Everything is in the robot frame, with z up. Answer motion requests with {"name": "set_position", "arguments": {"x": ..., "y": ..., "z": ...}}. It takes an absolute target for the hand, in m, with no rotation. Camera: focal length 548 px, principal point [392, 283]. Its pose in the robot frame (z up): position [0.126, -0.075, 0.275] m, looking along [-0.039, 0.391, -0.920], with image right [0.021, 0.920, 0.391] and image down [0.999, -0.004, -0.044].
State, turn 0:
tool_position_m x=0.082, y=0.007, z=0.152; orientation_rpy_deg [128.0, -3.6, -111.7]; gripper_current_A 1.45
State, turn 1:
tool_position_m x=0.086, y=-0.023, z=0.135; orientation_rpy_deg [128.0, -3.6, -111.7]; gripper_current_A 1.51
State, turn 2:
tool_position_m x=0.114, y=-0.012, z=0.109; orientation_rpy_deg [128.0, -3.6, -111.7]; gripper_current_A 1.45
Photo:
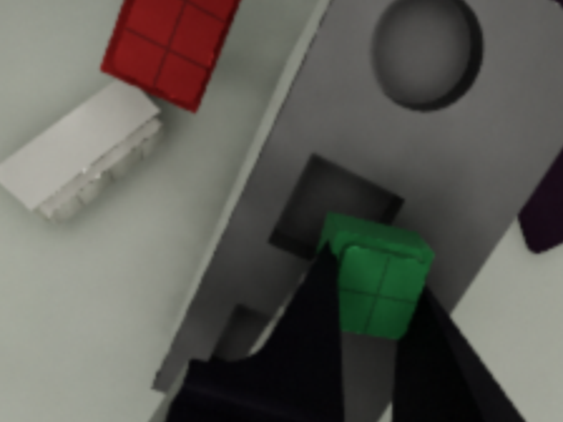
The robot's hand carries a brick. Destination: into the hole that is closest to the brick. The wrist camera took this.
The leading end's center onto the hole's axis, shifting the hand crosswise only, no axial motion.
{"name": "set_position", "arguments": {"x": 0.102, "y": -0.022, "z": 0.114}}
